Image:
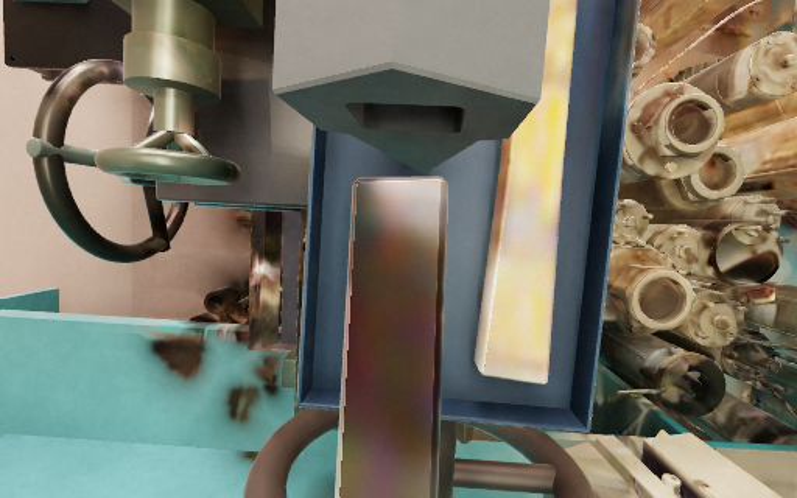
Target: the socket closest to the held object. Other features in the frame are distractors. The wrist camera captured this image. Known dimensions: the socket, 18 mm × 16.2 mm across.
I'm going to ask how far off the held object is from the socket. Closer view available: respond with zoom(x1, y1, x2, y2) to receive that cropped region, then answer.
zoom(250, 0, 720, 470)
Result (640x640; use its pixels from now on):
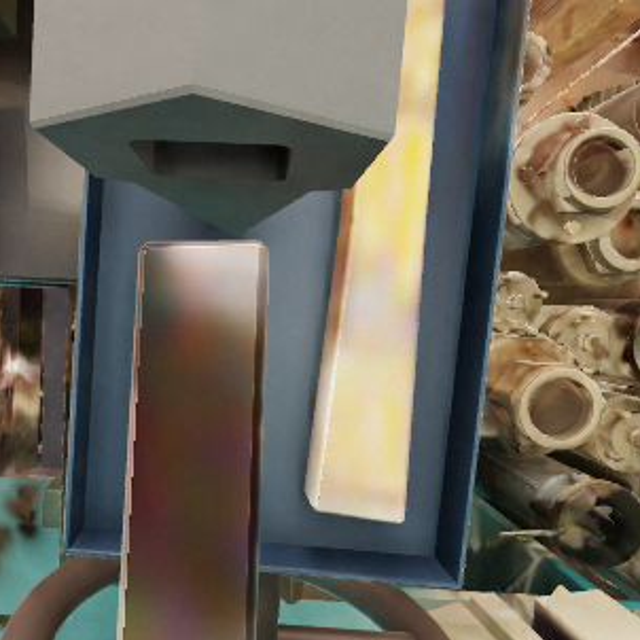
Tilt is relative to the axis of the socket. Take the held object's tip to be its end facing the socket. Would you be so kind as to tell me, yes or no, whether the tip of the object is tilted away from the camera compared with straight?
Yes
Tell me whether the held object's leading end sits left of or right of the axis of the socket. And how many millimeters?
right, 0.2 mm
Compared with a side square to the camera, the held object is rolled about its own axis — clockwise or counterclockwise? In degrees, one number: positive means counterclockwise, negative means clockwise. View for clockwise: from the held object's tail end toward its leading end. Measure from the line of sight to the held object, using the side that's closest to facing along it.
7
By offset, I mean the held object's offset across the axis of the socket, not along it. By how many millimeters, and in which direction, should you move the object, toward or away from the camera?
9.1 mm toward the camera
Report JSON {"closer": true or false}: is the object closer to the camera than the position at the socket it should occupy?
{"closer": false}
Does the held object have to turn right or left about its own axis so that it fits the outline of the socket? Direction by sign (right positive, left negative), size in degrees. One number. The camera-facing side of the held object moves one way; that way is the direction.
2
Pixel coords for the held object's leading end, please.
(209, 251)
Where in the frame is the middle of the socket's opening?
(214, 162)
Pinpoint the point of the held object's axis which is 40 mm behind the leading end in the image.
(194, 543)
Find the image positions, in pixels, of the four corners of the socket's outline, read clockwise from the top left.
(124, 139), (293, 145), (285, 181), (154, 175)
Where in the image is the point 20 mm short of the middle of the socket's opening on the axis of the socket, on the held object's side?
(202, 327)
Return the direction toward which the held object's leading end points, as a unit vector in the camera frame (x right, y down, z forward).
[0.05, -1.00, 0.07]
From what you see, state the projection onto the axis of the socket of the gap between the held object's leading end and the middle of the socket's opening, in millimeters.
9.8 mm
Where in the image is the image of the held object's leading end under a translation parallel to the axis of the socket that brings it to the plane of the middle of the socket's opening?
(214, 180)
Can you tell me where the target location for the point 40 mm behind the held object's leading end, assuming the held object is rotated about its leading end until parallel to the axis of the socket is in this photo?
(190, 527)
